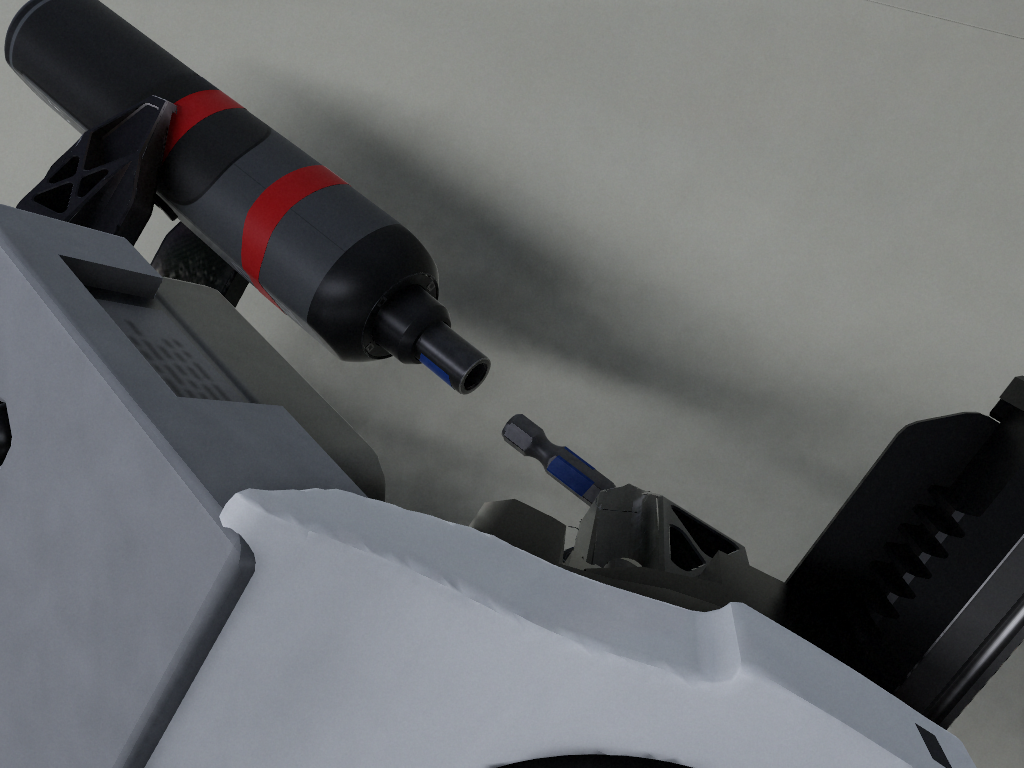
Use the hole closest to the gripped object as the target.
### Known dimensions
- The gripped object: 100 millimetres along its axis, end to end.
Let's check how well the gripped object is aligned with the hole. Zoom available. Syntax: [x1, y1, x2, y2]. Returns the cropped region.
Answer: [420, 320, 650, 550]
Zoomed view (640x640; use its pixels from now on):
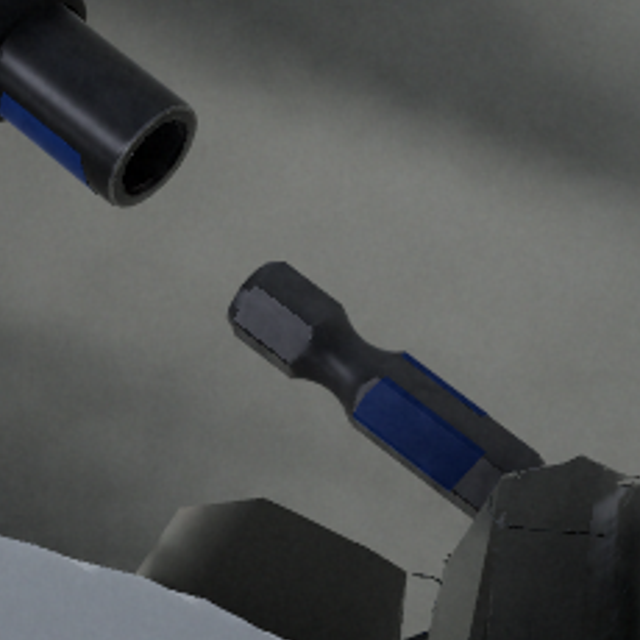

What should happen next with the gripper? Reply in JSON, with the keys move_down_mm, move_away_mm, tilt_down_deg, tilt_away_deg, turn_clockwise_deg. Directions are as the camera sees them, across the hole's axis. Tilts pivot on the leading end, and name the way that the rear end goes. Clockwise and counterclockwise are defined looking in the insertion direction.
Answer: {"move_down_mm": -3.4, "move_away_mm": 3.1, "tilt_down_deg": 2, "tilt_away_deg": -6, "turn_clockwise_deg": 0}
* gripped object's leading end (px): [248, 290]
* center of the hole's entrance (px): [154, 157]
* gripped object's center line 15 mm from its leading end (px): [401, 407]
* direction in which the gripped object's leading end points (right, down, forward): [-0.77, -0.57, 0.28]
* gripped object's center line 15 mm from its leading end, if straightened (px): [394, 408]
